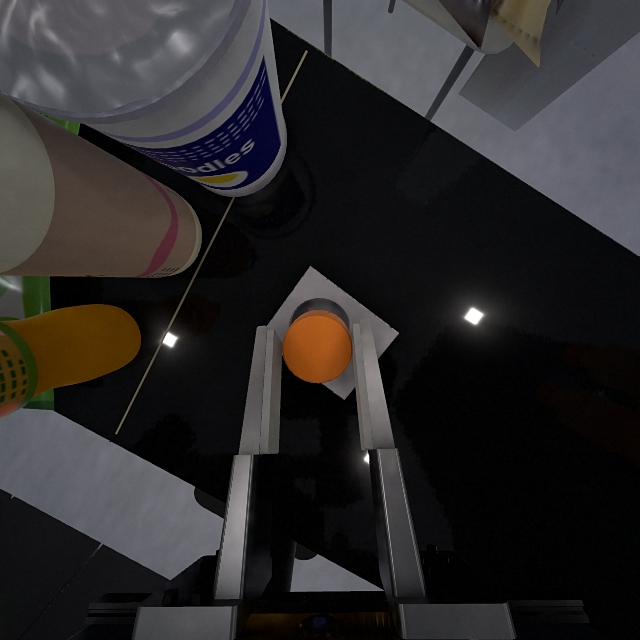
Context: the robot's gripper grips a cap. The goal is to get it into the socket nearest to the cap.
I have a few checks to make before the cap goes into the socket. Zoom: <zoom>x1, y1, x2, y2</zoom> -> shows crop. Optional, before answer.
<zoom>240, 260, 380, 400</zoom>
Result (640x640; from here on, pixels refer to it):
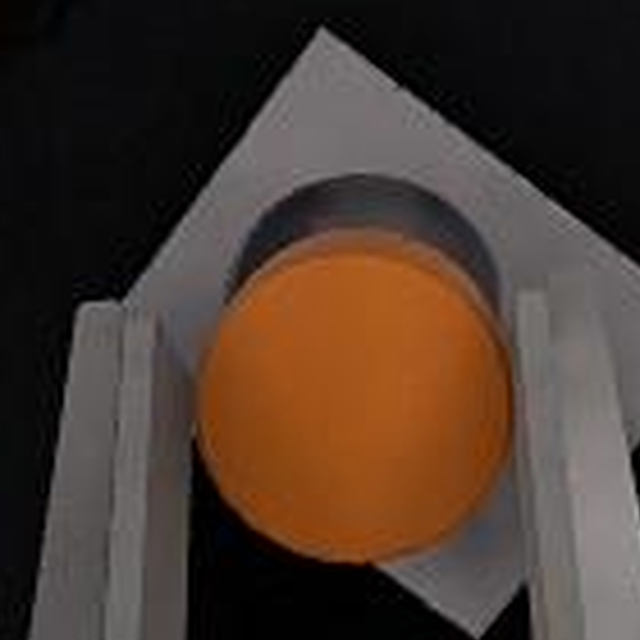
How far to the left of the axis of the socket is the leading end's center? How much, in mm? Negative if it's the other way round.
-0.5
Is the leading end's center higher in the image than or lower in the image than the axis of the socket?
lower
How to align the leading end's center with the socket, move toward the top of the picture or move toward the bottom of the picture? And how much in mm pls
2.9 mm up
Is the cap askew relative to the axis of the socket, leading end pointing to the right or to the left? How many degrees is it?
0°
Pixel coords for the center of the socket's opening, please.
[362, 315]
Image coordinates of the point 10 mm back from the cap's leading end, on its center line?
[356, 392]
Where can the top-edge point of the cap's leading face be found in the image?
[360, 227]
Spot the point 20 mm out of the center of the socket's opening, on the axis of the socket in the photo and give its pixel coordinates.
[355, 348]
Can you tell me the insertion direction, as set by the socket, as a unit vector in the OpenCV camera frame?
[0.04, -0.15, 0.99]
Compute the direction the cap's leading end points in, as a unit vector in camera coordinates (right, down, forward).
[0.04, -0.15, 0.99]
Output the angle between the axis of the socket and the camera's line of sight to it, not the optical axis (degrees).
11
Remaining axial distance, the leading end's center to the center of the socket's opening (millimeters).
Unclear from nearly end-on: roughly 17 to 33 mm. A look from the side would help.
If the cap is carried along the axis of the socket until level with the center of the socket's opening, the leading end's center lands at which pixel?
[366, 337]
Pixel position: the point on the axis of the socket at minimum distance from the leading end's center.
[355, 345]
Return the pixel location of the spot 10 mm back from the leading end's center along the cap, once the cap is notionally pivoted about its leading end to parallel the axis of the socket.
[356, 393]
